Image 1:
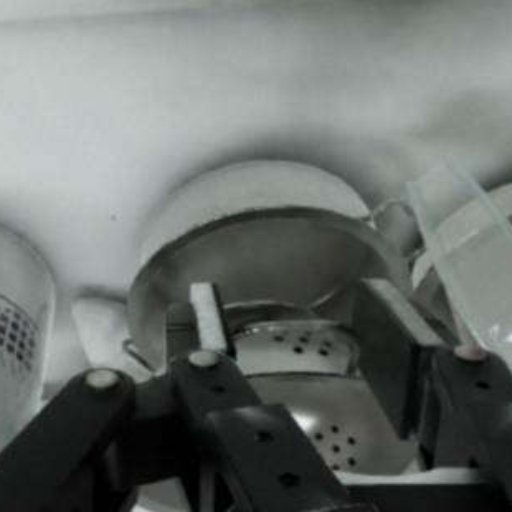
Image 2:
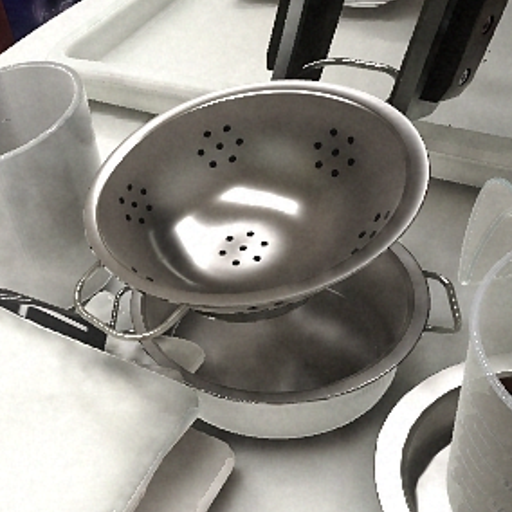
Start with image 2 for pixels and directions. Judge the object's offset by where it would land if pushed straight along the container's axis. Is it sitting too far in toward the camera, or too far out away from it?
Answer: Too far out away from it

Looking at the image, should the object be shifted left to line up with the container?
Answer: No

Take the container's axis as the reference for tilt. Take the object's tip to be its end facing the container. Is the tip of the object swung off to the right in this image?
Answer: Yes.

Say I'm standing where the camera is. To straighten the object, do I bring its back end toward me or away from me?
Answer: Away
